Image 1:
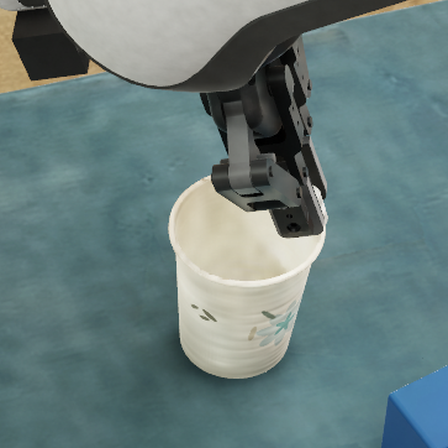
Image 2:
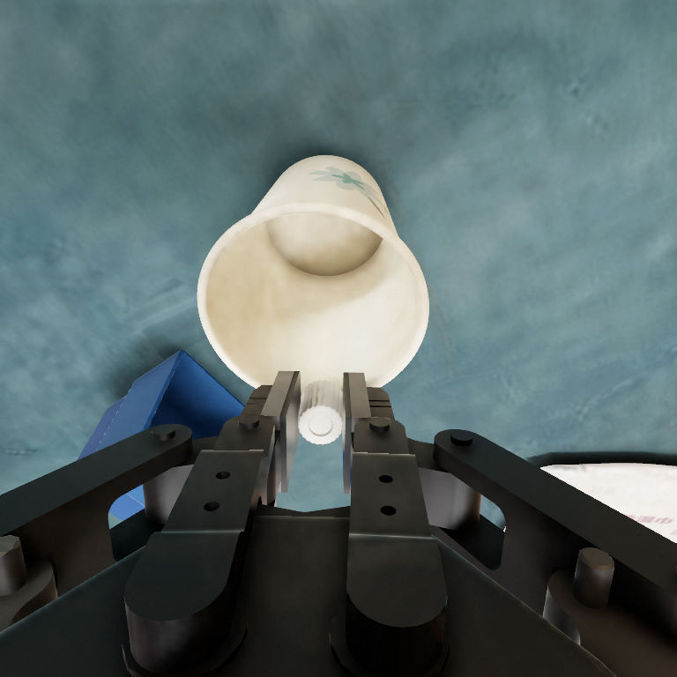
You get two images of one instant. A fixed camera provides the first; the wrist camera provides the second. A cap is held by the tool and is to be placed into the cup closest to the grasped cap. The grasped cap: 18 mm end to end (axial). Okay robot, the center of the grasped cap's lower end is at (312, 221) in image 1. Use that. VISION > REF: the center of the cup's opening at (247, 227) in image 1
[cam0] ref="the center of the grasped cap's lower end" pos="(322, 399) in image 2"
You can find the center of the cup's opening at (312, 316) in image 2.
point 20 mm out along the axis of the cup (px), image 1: (249, 198)
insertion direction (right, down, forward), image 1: [-0.08, 0.68, 0.73]
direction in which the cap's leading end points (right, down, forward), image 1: [0.16, 0.69, 0.71]
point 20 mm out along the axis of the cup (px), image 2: (309, 353)
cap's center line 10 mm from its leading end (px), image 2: (321, 413)
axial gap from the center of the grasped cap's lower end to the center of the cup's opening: 0.50 cm
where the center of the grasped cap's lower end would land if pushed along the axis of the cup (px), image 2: (322, 389)
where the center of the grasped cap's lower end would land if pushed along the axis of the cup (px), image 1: (311, 228)

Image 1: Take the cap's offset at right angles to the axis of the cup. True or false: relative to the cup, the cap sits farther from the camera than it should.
True

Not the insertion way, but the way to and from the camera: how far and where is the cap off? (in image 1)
2.6 mm too far from the camera

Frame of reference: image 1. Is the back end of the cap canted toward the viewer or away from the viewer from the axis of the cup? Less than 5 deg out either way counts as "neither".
neither

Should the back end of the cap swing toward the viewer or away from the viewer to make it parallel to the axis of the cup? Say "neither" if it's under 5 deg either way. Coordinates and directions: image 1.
neither

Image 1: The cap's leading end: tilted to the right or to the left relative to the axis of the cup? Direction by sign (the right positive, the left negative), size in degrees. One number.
14

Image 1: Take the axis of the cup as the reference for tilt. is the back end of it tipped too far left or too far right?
left

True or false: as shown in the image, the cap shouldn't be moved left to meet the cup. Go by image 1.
False

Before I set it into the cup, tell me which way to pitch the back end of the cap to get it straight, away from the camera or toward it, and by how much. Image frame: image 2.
Away from the camera by 14°
